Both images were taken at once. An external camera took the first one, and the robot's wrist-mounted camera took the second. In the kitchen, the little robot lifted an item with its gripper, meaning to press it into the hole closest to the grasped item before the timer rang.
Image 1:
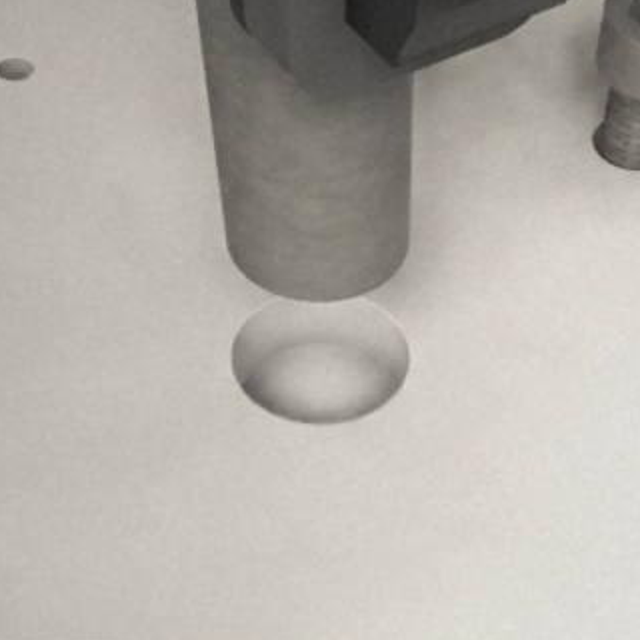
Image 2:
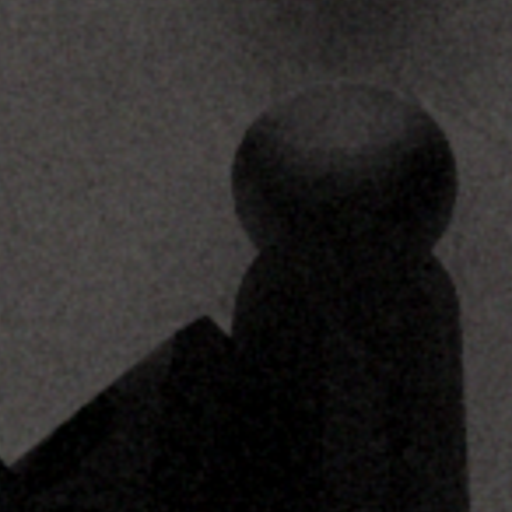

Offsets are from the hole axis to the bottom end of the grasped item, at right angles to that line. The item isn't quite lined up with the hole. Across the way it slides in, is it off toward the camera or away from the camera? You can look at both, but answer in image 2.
away
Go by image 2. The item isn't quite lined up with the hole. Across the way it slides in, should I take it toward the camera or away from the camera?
toward
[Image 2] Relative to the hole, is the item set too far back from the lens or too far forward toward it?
Too far back from the lens, 1.6 mm.
